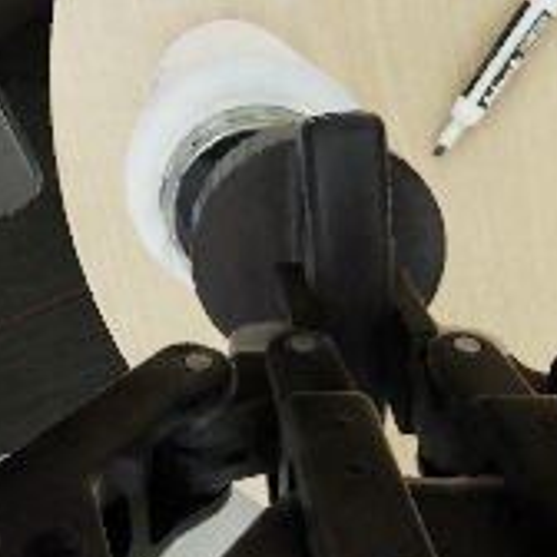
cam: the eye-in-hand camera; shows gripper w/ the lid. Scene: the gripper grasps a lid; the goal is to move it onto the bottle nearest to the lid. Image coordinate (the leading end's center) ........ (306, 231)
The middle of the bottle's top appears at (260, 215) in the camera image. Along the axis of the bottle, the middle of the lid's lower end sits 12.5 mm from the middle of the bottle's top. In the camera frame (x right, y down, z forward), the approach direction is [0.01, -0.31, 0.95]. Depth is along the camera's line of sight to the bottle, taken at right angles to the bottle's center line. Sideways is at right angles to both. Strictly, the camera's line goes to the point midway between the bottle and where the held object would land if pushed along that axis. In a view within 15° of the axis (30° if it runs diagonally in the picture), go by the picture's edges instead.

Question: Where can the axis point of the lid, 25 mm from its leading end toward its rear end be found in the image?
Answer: (320, 265)
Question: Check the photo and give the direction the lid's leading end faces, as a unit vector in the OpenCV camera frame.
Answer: [0.01, -0.32, 0.95]
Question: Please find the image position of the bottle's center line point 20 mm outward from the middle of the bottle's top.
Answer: (267, 238)
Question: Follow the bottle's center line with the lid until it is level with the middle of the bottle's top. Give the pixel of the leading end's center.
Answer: (300, 217)
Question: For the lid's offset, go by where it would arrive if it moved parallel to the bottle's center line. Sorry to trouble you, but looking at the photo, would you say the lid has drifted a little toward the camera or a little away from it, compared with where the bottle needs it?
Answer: away
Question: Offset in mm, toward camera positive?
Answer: -5.1 mm
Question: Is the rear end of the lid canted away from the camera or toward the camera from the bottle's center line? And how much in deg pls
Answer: 0.6° away
